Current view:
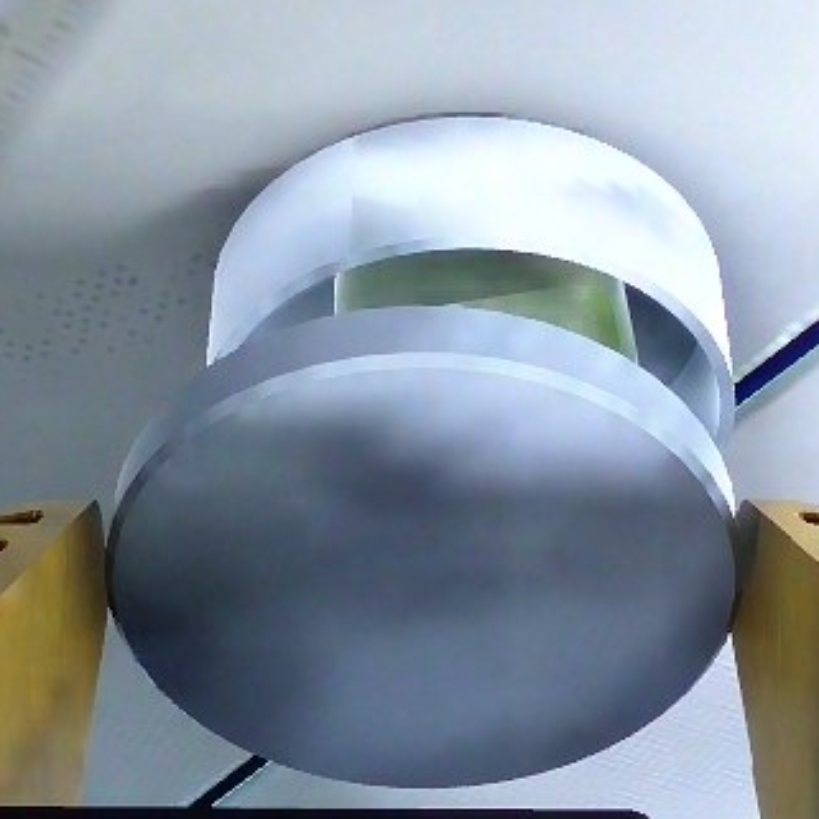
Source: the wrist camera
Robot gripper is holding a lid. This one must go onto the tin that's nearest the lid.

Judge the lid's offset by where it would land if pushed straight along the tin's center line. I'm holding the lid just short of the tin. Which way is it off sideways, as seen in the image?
Left.

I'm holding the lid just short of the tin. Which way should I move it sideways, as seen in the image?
Right.

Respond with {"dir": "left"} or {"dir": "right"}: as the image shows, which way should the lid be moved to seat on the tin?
{"dir": "right"}

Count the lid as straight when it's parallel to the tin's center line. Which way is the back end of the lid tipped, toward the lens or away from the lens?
Toward the lens

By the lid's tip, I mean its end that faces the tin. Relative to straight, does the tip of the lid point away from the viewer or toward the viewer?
away

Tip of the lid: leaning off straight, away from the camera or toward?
Away

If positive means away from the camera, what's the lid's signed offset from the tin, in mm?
-9.1 mm

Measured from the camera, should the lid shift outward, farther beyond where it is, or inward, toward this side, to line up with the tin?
Outward
